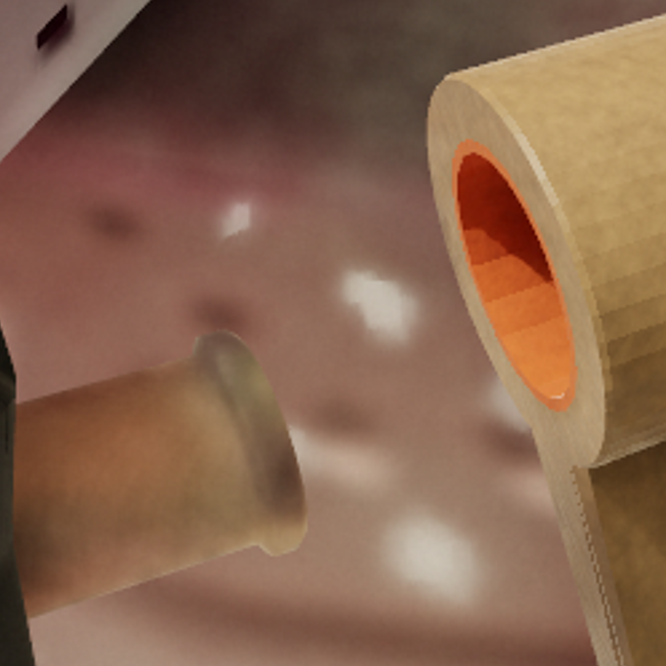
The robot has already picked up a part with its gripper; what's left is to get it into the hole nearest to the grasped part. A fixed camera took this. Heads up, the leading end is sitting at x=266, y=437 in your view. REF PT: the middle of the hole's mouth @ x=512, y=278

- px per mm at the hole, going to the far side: 3.4
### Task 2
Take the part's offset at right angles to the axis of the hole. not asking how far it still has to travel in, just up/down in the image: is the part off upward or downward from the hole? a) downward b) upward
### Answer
a
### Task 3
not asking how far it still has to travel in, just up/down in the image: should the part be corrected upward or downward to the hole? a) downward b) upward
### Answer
b
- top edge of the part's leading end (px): x=228, y=326
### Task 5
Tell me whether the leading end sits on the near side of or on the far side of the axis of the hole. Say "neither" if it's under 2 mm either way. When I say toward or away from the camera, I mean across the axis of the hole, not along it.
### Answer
neither
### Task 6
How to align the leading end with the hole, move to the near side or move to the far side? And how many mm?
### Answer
far side, 0.4 mm
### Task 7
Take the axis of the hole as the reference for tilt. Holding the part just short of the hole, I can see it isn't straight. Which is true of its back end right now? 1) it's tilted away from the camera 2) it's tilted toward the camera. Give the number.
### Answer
2
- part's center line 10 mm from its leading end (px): x=137, y=476
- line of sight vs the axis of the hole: 74°
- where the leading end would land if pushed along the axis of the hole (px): x=537, y=342
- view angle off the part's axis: 79°
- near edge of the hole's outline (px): x=548, y=263
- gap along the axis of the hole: 23.4 mm
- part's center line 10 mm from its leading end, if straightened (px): x=139, y=482
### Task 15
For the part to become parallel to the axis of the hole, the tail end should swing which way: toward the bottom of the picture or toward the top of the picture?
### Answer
down
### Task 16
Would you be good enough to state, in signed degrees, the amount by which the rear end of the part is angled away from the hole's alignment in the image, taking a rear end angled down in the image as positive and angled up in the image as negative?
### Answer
-3°
